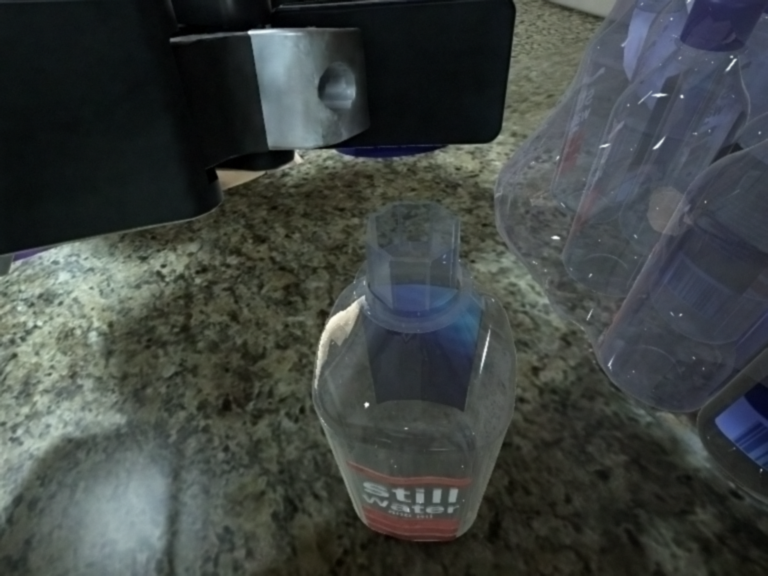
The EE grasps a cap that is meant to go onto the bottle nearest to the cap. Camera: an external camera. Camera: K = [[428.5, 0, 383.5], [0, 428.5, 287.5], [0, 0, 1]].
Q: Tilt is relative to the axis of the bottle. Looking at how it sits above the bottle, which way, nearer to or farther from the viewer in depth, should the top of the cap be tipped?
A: Toward the viewer
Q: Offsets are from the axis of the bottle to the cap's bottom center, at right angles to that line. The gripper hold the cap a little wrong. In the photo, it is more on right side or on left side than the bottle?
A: Left side
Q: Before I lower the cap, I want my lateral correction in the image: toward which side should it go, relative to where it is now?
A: The right.
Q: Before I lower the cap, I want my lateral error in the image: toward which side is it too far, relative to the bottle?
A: The left.
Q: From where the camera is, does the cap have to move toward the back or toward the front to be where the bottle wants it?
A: front
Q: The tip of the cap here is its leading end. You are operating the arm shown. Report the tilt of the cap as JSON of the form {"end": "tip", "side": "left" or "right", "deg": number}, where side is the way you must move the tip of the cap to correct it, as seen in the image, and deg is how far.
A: {"end": "tip", "side": "left", "deg": 2}
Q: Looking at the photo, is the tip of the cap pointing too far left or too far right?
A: It's pointing too far right.
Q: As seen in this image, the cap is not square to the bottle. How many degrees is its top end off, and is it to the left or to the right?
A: 2 degrees, to the left
